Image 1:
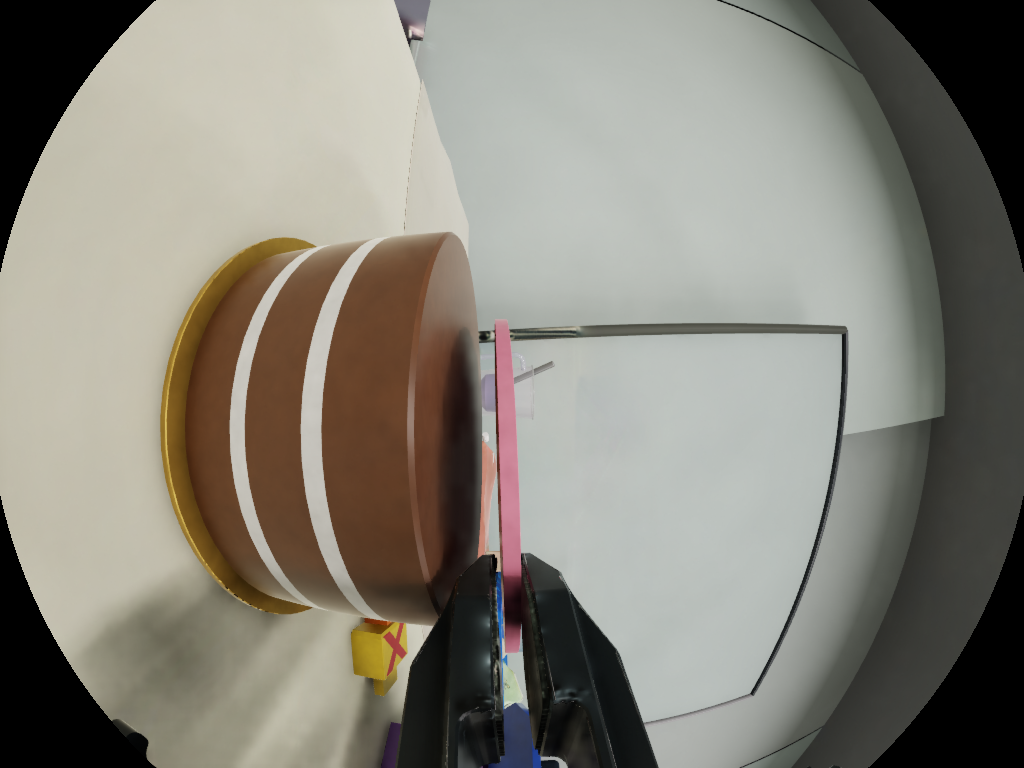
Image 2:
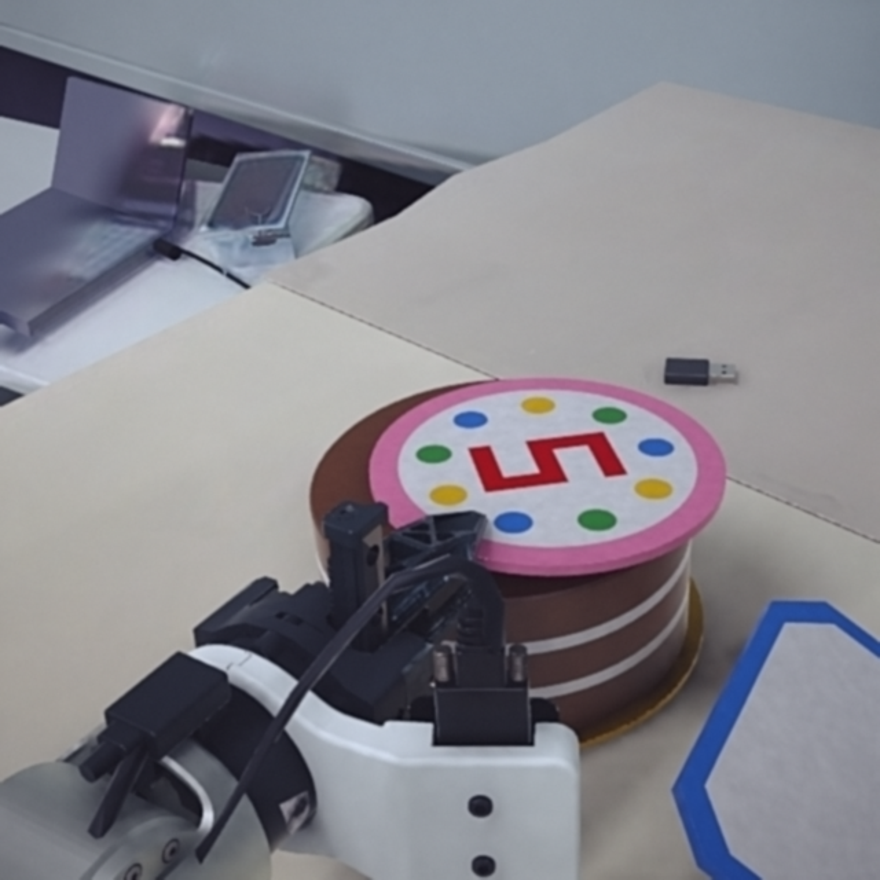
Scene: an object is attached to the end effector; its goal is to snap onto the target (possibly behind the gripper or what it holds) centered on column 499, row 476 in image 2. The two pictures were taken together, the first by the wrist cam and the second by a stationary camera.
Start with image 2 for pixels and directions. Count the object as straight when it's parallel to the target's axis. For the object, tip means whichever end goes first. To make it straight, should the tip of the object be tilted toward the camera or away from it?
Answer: The tip should be tilted 2.7° away from the camera.
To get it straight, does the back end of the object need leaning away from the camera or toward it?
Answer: Toward the camera
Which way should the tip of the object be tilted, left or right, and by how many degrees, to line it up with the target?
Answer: Right, 2.0 degrees
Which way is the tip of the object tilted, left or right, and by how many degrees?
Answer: Left, 2.0 degrees
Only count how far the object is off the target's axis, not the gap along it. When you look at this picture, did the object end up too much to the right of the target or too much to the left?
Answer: right
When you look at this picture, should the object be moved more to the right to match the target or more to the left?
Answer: left
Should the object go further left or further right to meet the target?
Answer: left
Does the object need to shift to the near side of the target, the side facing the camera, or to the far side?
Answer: far
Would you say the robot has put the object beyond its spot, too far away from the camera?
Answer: No
